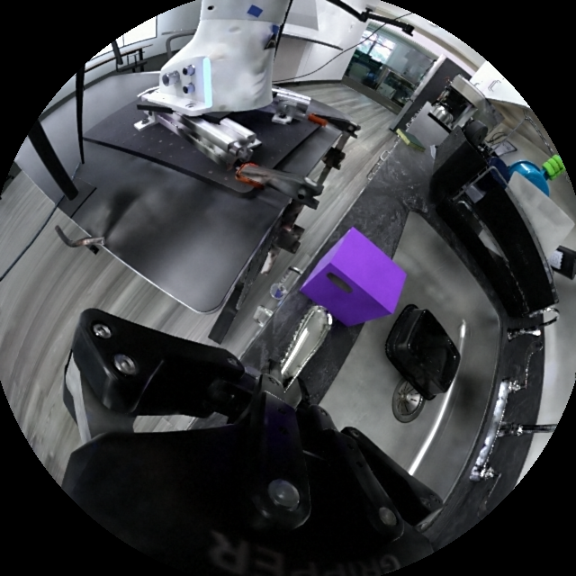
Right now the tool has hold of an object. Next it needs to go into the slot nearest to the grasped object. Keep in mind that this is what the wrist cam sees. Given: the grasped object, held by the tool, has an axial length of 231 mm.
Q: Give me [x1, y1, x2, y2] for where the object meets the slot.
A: [260, 270, 400, 410]
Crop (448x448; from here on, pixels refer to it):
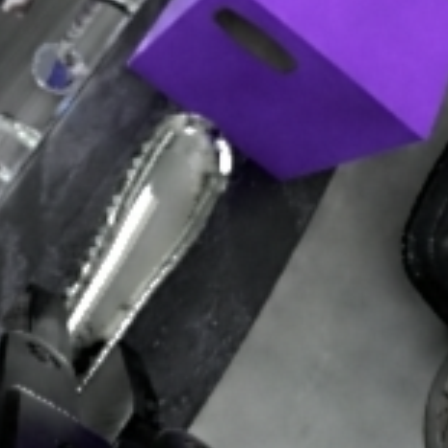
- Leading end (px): (206, 125)
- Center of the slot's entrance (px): (255, 41)
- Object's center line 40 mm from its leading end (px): (114, 279)

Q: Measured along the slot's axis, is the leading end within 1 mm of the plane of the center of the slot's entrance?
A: No
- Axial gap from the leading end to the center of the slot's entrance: 25 mm
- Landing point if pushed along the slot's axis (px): (256, 41)

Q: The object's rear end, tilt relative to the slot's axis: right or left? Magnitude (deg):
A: Right, 1°

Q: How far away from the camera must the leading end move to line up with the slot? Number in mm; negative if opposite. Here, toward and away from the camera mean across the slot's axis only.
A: 0

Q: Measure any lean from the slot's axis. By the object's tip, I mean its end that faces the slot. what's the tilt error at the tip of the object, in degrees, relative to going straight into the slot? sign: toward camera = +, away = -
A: -6°

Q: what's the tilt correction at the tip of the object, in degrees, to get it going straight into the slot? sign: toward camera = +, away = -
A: +6°
